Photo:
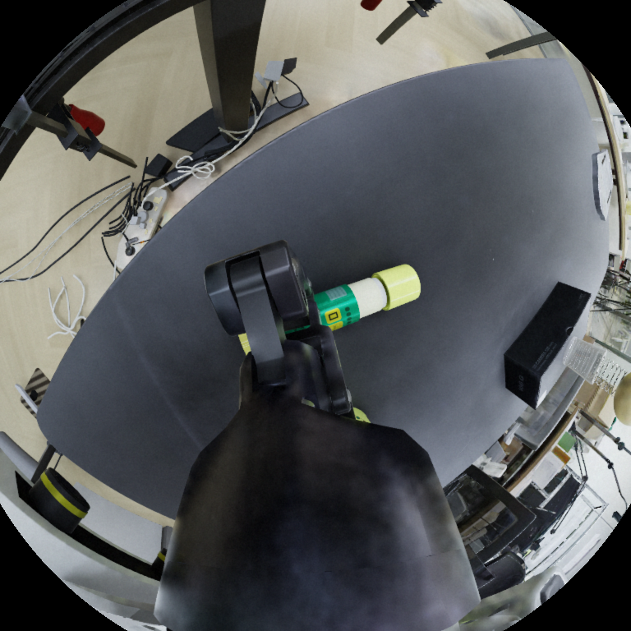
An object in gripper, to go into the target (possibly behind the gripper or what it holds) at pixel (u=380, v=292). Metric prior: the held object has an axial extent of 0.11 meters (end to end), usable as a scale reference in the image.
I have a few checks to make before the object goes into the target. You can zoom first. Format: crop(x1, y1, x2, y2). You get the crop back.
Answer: crop(320, 230, 420, 330)
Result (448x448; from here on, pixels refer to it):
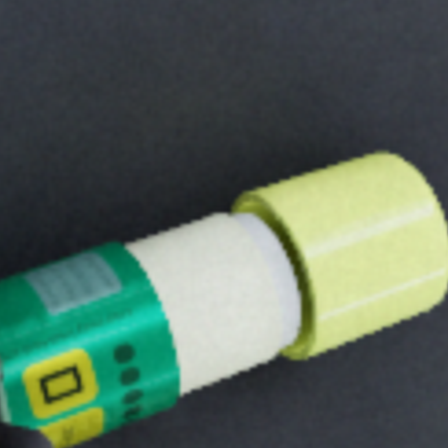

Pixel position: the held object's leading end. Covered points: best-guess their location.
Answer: (265, 278)

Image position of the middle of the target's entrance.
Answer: (270, 277)

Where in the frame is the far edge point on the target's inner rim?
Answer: (242, 287)

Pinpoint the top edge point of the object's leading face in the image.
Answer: (240, 212)

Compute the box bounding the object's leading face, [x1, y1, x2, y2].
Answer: [230, 211, 303, 344]

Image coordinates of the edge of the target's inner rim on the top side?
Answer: (244, 202)

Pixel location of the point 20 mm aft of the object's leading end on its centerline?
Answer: (165, 315)

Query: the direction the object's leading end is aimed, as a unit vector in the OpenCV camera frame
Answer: [0.93, -0.34, 0.16]

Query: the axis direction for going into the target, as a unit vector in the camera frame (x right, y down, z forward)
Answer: [0.93, -0.33, 0.15]

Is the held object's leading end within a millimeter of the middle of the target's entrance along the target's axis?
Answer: yes

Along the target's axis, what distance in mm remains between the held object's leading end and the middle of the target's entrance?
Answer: 0 mm

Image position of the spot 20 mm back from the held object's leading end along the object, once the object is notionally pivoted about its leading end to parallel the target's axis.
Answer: (164, 313)

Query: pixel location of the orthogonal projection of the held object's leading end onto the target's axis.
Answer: (268, 277)

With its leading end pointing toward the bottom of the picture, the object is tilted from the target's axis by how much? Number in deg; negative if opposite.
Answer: -1

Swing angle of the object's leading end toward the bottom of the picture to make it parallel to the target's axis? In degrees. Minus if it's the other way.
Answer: 1

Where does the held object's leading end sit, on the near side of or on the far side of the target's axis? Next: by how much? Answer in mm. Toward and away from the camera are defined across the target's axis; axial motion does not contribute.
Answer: far side, 2 mm
